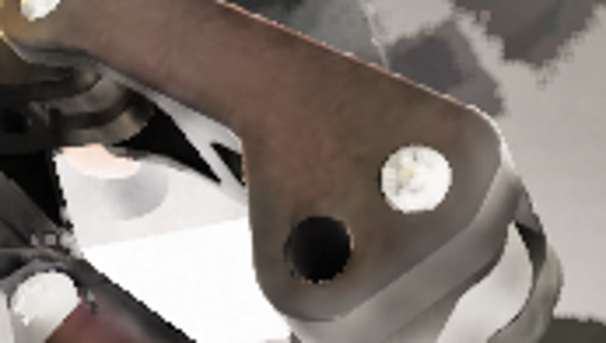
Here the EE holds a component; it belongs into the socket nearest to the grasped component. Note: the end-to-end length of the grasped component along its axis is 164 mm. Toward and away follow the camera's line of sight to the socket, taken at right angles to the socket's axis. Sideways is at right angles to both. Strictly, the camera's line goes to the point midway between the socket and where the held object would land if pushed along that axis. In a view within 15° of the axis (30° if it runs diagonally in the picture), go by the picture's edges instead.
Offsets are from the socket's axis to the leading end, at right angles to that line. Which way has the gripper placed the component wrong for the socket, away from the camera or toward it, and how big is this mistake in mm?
Away from the camera, 2.4 mm.

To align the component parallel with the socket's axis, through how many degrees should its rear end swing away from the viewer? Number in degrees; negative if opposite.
8

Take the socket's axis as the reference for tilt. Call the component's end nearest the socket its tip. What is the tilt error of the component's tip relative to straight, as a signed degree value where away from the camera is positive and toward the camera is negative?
+8°
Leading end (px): x=121, y=167
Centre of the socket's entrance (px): x=135, y=190
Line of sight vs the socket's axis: 42°
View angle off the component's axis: 36°
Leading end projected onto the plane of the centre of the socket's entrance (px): x=131, y=181
